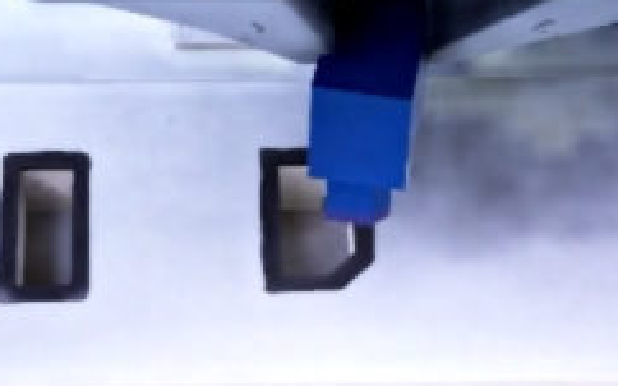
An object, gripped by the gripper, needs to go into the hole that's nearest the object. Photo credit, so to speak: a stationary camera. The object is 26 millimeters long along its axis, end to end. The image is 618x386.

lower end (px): (366, 176)
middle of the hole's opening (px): (316, 217)
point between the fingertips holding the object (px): (363, 35)
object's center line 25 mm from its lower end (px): (374, 38)
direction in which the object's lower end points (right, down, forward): [-0.04, 0.64, 0.77]

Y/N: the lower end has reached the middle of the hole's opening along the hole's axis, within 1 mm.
no
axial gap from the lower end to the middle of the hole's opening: 17.9 mm
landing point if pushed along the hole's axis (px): (360, 251)

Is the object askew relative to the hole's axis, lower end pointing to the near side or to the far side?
near side

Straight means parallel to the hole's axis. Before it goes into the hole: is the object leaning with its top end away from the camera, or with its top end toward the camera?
away

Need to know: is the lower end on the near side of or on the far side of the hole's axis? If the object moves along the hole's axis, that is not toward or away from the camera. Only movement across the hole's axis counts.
near side

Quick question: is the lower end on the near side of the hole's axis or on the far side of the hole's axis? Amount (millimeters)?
near side, 5.0 mm
